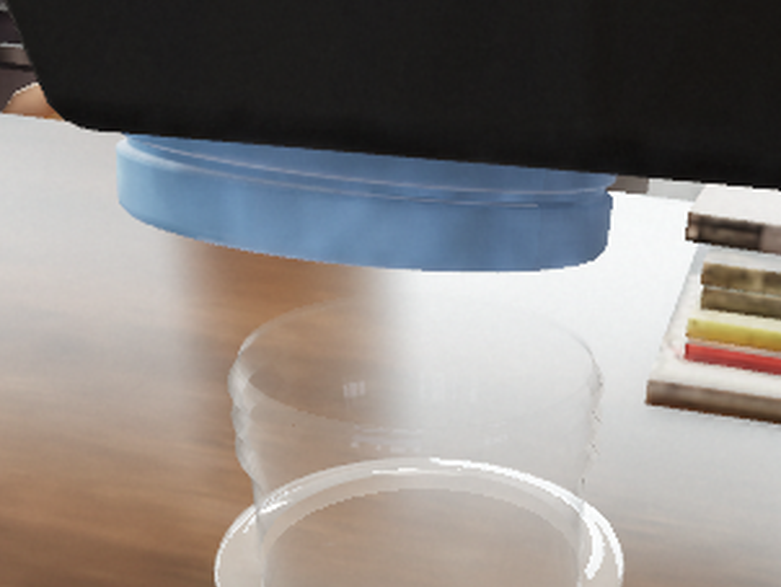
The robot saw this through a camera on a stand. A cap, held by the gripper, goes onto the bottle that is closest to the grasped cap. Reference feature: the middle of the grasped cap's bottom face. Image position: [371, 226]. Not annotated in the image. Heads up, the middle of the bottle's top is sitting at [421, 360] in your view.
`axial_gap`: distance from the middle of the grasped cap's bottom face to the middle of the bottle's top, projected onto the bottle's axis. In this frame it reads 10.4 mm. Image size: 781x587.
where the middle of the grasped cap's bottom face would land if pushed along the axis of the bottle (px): [375, 376]

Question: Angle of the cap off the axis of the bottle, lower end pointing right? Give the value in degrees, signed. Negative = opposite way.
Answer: -4

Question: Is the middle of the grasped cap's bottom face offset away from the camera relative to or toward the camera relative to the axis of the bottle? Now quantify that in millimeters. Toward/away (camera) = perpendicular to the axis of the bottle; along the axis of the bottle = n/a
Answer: 3.0 mm toward

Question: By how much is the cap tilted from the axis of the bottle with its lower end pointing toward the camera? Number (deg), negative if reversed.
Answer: +8

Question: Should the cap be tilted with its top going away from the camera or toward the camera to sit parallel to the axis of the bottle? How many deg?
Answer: 8° toward
